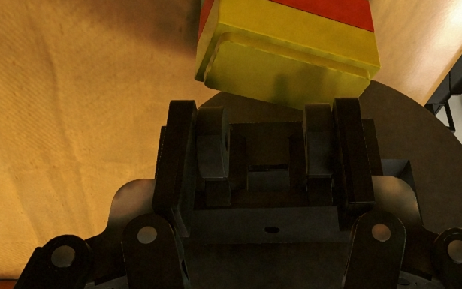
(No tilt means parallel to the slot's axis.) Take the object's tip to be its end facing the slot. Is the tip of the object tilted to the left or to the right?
The tip is tilted to the right.
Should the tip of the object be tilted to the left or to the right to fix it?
The tip should be tilted to the left.
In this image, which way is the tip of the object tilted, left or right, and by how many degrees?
Right, 6 degrees
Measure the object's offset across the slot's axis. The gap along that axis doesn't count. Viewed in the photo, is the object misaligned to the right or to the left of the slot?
Left
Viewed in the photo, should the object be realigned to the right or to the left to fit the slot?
Right
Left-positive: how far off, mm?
19.9 mm
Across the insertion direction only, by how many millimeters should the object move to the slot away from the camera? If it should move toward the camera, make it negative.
+10.5 mm
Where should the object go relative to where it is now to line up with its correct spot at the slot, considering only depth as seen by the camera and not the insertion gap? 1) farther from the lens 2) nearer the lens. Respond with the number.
1
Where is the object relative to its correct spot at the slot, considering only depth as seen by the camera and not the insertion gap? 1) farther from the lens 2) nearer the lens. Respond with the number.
2
